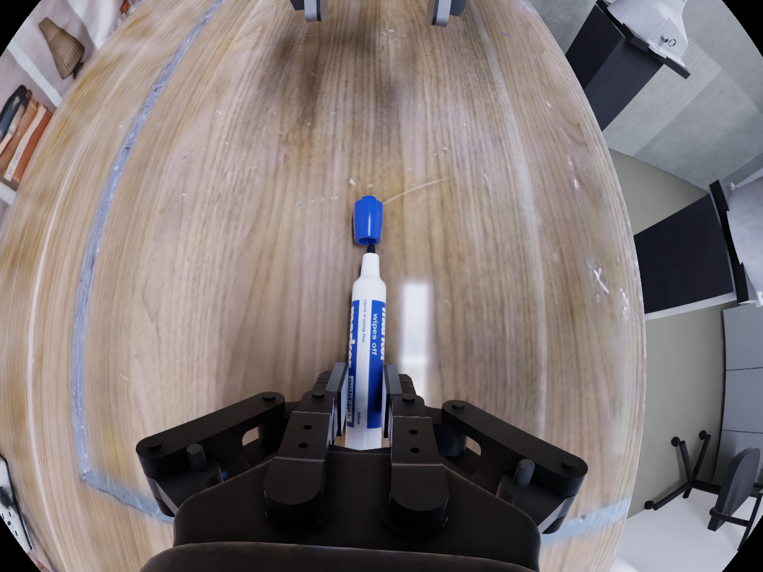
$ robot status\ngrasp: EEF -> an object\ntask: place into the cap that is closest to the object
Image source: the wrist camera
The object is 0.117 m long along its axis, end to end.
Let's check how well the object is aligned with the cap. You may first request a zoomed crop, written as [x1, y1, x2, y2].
[310, 220, 410, 320]
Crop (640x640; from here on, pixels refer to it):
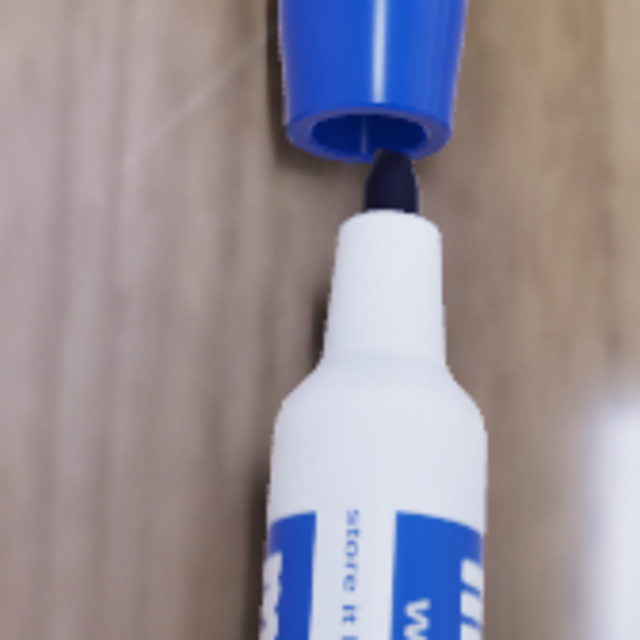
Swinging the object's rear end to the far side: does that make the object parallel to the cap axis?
Yes
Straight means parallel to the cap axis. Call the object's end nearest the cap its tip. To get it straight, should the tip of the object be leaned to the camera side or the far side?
Lean it 4° to the camera side.
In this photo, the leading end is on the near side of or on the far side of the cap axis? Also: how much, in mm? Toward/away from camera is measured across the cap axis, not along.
Near side, 3.5 mm
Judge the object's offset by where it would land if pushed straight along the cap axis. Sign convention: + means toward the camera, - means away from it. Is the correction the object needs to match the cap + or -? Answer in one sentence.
The correction is -.
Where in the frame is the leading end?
(388, 143)
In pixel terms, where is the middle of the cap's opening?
(368, 136)
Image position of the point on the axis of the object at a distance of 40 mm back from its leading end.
(366, 580)
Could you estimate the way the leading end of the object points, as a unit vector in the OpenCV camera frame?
[0.03, -0.96, 0.29]
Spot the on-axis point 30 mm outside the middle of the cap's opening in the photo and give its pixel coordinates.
(360, 457)
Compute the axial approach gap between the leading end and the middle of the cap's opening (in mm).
1.9 mm
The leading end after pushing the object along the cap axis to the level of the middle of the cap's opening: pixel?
(388, 123)
